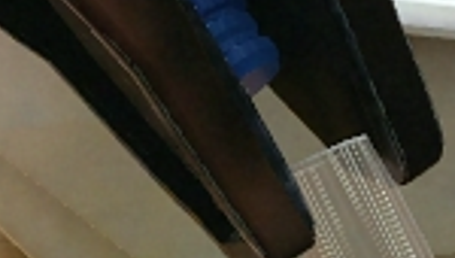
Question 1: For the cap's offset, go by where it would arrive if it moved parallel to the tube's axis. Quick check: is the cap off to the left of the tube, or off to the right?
It's off to the left.
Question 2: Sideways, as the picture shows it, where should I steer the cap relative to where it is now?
Further right
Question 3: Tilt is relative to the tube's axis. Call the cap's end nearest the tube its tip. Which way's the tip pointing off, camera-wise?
Toward the camera.
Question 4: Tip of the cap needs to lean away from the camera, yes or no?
Yes
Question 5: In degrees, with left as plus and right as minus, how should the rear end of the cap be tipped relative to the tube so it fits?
-12°
